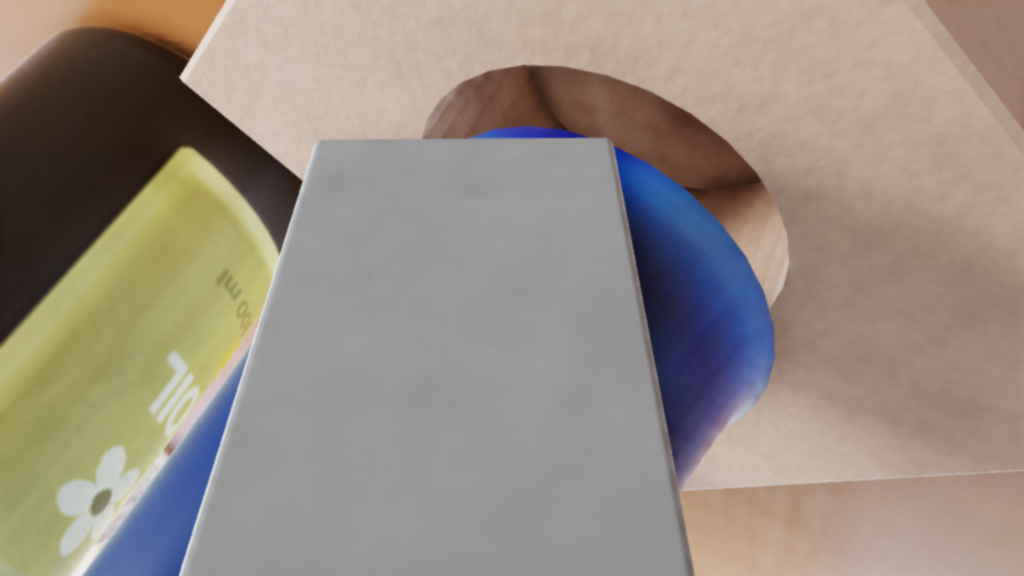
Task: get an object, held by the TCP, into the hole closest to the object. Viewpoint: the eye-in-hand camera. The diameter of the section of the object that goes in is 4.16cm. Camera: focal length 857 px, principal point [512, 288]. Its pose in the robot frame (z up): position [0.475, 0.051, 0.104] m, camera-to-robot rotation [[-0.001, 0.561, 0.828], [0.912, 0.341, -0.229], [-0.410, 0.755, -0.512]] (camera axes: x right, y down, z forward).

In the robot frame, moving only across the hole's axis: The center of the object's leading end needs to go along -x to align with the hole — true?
No

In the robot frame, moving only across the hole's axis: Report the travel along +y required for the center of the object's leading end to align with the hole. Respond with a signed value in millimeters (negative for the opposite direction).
-3.5

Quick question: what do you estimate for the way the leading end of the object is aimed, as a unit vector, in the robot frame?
[0.16, 0.12, -0.98]

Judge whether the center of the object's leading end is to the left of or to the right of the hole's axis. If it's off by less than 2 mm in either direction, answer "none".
Right

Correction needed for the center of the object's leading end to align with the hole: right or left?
Left

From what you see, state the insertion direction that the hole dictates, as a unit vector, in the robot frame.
[0.00, 0.00, -1.00]

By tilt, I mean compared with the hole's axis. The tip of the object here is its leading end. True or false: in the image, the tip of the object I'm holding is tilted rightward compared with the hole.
True

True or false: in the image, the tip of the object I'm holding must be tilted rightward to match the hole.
False

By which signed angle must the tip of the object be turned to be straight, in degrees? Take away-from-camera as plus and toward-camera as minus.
-8°

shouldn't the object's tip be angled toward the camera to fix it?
yes

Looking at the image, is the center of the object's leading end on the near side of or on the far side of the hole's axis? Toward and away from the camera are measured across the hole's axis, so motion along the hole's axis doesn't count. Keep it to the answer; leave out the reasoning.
Near side
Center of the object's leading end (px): [580, 300]
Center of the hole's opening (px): [592, 223]
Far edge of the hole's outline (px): [550, 312]
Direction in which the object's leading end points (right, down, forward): [0.51, -0.61, 0.60]
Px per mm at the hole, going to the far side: 5.1
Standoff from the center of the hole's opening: 13.5 mm
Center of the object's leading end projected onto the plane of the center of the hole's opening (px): [623, 210]
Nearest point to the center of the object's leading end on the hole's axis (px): [548, 310]
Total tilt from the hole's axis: 11°
